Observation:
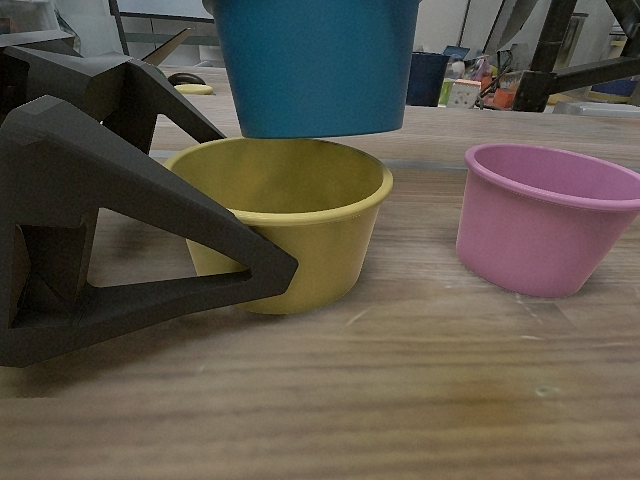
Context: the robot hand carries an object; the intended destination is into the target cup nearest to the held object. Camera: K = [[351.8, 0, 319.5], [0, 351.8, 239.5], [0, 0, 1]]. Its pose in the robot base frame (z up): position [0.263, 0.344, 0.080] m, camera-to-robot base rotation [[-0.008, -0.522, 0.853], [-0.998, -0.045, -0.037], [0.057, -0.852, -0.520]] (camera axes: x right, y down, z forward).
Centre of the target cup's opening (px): x=279, y=165
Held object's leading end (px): x=321, y=131
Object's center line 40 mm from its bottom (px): x=316, y=22
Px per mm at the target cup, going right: 2.5
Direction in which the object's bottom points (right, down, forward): [0.05, 0.93, 0.35]
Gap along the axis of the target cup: 10.7 mm
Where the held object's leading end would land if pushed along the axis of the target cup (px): x=320, y=156
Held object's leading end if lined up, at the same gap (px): x=279, y=139
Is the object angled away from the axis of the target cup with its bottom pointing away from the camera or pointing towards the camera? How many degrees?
Towards, 11 degrees
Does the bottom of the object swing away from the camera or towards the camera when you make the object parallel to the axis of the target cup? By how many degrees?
Away, 11 degrees
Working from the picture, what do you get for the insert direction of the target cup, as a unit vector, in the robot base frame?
[0.00, 0.00, -1.00]
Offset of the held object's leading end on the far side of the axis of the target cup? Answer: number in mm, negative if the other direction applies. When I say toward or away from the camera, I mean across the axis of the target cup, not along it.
14.0
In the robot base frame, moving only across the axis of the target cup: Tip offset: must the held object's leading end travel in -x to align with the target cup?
Yes
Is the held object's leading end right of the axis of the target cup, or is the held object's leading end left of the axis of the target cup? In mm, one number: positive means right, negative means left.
16.8
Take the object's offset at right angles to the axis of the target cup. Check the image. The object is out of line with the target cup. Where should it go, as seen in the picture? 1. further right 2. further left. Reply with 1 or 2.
2
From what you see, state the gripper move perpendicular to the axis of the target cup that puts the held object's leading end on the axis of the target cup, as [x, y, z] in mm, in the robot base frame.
[-14.4, 16.4, 0.0]
